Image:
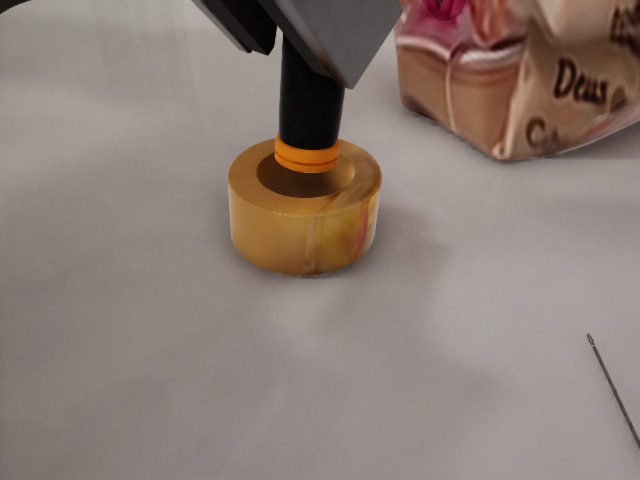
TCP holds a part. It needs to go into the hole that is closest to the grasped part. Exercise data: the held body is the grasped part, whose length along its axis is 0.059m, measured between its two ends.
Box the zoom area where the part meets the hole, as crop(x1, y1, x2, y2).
crop(210, 10, 430, 230)
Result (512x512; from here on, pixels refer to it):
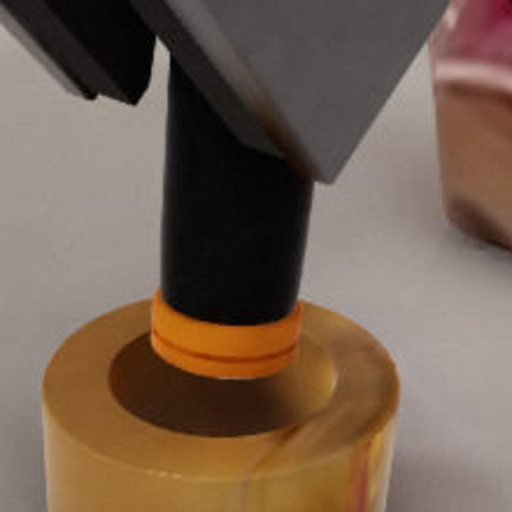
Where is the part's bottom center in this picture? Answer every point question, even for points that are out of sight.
(224, 347)
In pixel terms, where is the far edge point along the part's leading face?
(224, 317)
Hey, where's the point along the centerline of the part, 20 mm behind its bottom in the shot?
(238, 183)
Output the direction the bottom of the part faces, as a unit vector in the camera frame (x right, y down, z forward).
[-0.09, 0.83, 0.55]
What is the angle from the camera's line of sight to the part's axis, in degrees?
65 deg
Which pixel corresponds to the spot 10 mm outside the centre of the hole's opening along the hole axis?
(224, 299)
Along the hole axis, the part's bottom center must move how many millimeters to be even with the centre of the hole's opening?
3.8 mm
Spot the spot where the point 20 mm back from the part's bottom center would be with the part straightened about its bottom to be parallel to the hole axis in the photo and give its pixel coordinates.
(228, 187)
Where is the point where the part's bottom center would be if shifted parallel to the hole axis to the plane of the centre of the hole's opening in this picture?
(223, 374)
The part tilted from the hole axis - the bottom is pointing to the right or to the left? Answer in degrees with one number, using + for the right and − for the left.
-3
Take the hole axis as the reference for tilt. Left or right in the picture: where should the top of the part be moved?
Left
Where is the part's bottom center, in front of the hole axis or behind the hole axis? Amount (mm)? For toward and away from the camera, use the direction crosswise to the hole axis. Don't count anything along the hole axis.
In front, 0.2 mm
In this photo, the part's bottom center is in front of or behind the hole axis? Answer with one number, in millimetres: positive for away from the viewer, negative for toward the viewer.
-0.2
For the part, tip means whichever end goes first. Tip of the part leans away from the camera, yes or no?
No
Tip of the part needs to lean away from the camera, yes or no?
Yes
